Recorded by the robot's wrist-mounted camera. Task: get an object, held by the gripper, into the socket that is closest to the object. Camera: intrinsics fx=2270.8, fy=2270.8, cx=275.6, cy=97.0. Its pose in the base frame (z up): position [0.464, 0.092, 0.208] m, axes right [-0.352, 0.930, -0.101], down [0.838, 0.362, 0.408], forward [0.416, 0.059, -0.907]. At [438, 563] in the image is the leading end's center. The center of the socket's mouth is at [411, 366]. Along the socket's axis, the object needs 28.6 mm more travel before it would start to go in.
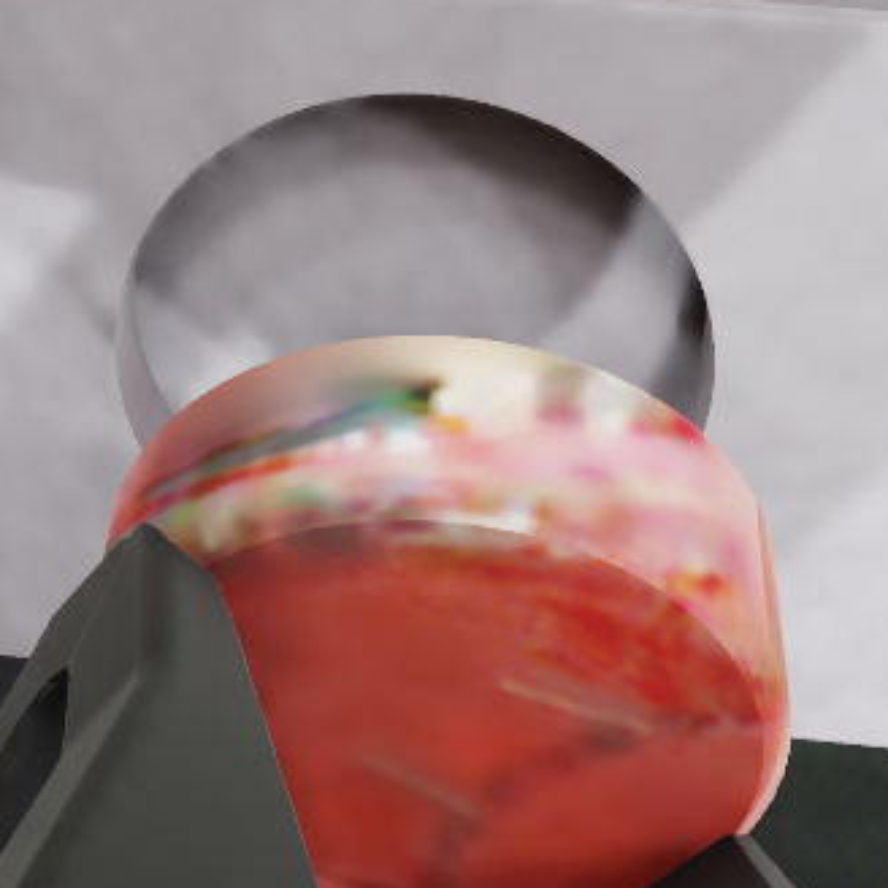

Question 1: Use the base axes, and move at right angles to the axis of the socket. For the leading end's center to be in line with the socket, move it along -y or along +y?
-y

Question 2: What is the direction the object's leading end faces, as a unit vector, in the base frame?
[-0.20, -0.08, -0.98]

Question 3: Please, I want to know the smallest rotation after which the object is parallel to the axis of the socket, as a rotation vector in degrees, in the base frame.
[4, -11, 0]

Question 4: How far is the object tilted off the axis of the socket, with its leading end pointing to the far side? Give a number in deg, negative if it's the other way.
-12

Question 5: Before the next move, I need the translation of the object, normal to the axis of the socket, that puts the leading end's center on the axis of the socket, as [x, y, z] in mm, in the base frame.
[0.5, -3.6, 0.0]

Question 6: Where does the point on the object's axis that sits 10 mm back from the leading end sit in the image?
[433, 663]

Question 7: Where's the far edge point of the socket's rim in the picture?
[393, 611]

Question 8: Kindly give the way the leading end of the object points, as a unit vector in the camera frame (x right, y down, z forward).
[0.10, -0.59, 0.80]

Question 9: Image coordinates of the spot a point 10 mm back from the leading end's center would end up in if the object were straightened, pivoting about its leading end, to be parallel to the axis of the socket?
[433, 642]

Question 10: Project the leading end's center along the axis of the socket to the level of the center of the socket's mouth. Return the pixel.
[449, 376]
